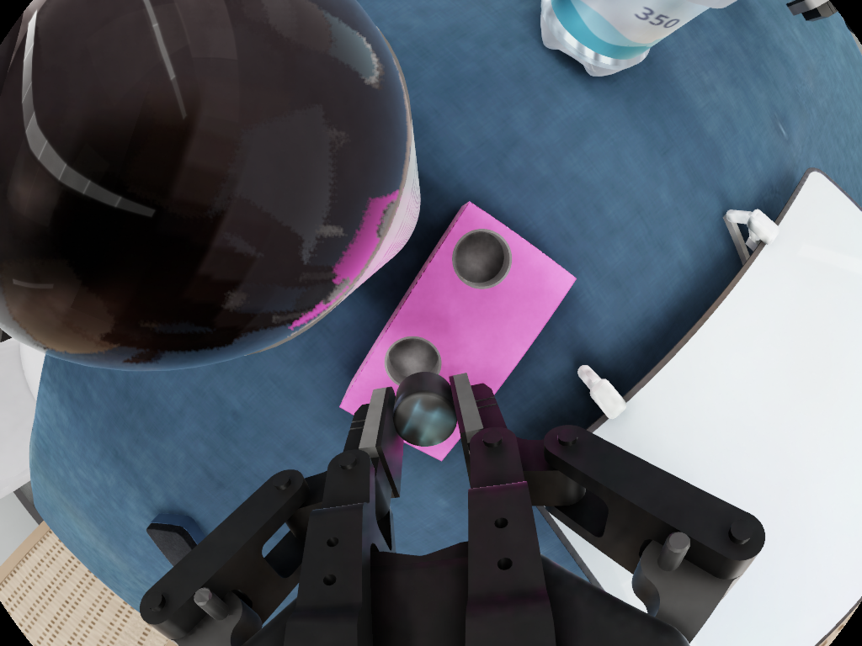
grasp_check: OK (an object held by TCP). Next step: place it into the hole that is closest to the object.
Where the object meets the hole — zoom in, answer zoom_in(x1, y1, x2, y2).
zoom_in(360, 320, 490, 450)
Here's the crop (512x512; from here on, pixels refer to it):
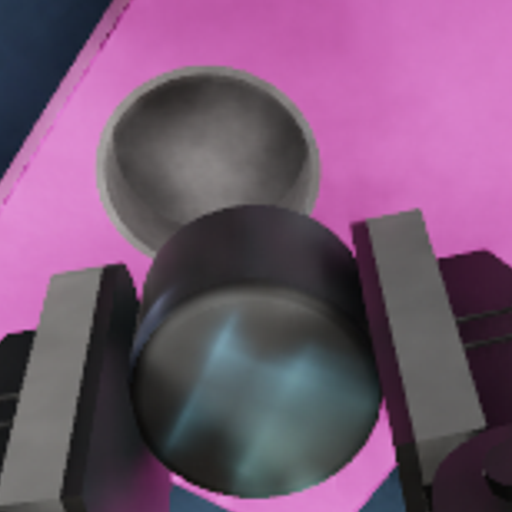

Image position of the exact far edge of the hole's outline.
(204, 265)

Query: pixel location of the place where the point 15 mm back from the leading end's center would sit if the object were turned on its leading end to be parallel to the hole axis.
(255, 383)

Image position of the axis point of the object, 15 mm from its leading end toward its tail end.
(255, 382)

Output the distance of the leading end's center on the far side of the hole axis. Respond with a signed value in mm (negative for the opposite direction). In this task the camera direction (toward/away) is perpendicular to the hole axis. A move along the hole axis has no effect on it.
5.6

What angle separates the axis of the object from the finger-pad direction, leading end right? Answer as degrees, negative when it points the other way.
0

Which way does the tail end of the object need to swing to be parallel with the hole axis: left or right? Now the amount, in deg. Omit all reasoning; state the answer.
0 degrees

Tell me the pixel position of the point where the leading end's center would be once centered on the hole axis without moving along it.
(201, 254)

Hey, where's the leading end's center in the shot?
(255, 307)

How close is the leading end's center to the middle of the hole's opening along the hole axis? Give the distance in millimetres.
21.8 mm

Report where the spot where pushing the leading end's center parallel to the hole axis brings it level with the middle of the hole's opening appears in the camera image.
(254, 220)

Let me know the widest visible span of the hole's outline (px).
208 px

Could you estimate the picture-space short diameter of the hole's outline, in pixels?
190 px

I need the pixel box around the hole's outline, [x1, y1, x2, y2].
[104, 74, 311, 265]

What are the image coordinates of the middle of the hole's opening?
(207, 172)

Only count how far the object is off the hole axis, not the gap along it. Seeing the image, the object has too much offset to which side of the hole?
The right

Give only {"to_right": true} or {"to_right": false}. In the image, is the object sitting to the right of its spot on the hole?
{"to_right": true}
